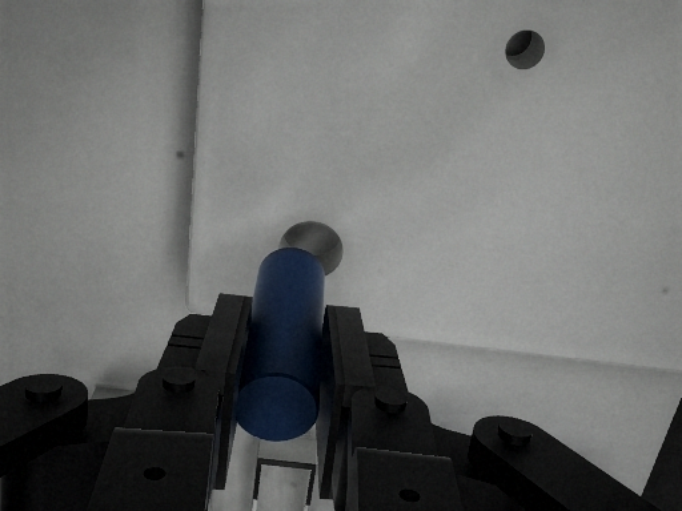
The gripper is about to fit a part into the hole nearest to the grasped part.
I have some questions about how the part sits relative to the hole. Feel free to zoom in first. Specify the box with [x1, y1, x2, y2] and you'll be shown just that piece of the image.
[100, 151, 460, 511]
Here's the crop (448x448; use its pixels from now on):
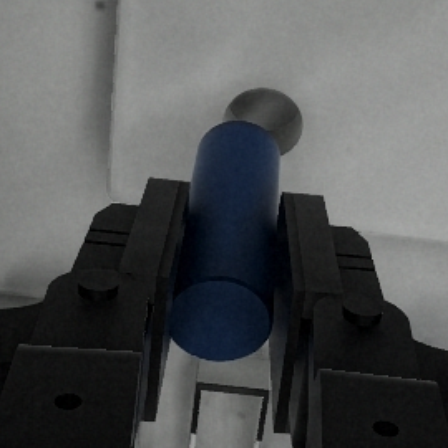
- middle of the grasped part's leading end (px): (238, 156)
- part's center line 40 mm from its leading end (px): (224, 281)
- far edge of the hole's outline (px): (259, 159)
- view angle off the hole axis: 26 degrees
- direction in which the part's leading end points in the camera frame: [0.00, -0.47, 0.88]
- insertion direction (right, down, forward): [0.00, -0.45, 0.89]
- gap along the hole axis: 20.9 mm
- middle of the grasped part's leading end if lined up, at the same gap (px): (258, 172)
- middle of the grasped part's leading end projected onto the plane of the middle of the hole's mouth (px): (244, 109)
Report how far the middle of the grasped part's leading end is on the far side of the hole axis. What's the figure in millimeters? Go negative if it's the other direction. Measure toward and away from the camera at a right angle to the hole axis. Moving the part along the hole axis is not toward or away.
-3.2
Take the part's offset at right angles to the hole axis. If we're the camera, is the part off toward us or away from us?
toward us
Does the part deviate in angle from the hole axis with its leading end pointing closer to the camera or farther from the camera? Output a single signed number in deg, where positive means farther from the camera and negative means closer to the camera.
-1
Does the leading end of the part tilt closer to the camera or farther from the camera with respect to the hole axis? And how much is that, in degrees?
closer, 1 degree
